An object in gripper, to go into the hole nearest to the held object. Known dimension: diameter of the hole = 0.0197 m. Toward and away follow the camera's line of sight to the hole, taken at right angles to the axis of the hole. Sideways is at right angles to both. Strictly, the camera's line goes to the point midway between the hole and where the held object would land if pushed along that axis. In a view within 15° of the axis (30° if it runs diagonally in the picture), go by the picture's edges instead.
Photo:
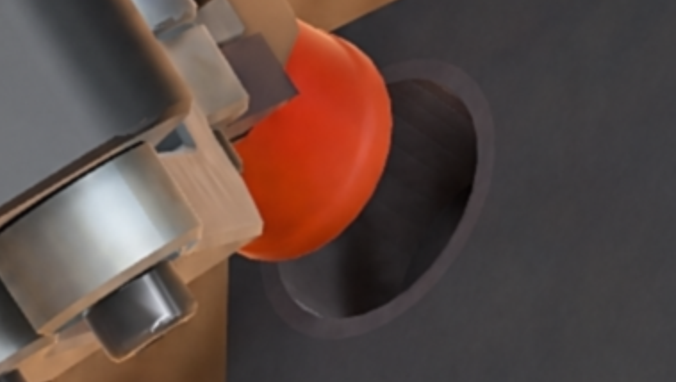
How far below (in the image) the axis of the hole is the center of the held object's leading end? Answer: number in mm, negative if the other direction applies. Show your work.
Leading end at x=297, y=150, hole at x=375, y=198
Gap along the axis ≈ 8.6 mm
Pushed straight in, it lands at x=372, y=199
Its miss has a component of 2.8 px down in the image
Scale that way ≈ 13.4 px/mm
Offset = 2.8 / 13.4 = 0.2 mm
Answer: 0.2
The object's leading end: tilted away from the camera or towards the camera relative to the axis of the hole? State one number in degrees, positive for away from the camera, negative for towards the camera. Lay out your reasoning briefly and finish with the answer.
If it were straight, the object would be seen about 52° from end-on
It's seen about 42° from end-on
Its tail end leans 52 - 42 = 10° towards the camera, so its leading end points away from the camera
Answer: 10
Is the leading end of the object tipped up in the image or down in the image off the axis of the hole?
Up
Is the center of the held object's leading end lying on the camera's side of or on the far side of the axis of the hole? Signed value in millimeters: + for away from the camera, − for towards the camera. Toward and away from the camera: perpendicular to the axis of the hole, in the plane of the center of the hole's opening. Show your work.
Leading end at x=297, y=150, hole at x=375, y=198
Gap along the axis ≈ 8.6 mm
Pushed straight in, it lands at x=372, y=199
Its miss has a component of 1.8 px away from the camera
Scale that way ≈ 8.51 px/mm
Offset = 1.8 / 8.51 = 0.2 mm
Answer: 0.2
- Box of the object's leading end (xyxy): [203, 38, 393, 263]
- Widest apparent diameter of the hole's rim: 263 px
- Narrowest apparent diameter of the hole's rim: 167 px
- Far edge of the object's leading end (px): x=224, y=103
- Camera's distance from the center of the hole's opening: 39.8 cm
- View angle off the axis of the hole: 51°
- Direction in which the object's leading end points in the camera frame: [0.57, 0.28, 0.77]
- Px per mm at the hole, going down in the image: 13.4
